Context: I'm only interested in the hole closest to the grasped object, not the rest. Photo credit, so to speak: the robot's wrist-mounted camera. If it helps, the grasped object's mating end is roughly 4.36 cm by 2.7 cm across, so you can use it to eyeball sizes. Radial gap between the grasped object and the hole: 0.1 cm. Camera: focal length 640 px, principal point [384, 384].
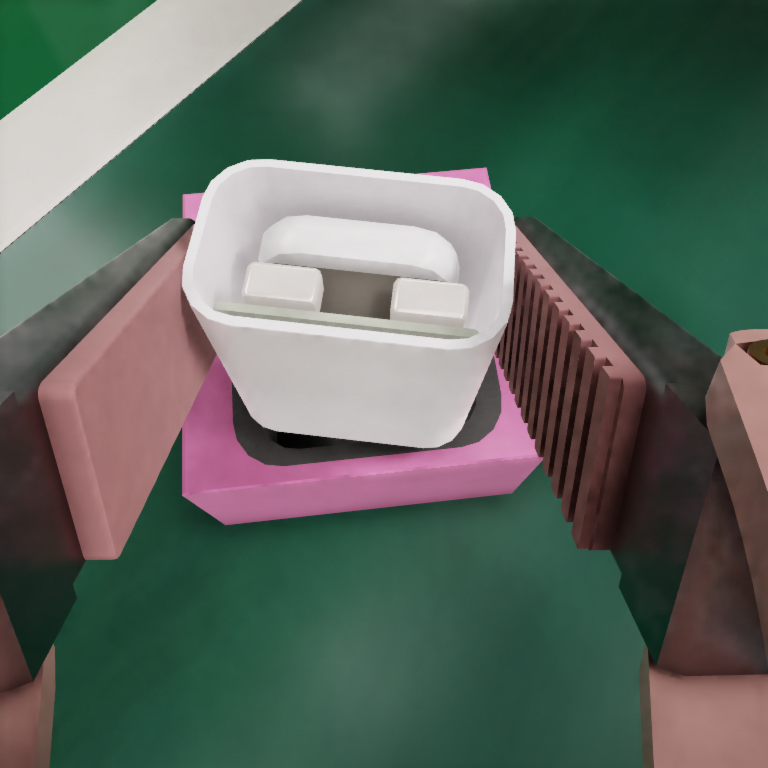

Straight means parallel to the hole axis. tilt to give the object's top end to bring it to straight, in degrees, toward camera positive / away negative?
+2°

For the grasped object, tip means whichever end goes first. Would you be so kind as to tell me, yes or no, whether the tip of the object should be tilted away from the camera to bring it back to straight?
Yes

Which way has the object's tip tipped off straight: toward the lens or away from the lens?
Toward the lens, by 2°.

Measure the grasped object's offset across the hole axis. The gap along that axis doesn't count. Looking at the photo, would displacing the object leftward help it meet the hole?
No

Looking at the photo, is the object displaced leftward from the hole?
Yes

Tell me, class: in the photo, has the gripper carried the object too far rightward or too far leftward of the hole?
It has carried it too far leftward.

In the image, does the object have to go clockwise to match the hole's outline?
No.

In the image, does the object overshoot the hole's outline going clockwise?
Yes.

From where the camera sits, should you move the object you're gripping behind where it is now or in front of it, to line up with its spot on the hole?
Behind

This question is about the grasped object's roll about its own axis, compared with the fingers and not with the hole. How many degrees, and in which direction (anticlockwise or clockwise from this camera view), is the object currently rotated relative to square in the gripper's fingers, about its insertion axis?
8°, clockwise

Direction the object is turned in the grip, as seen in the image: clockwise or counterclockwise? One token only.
clockwise
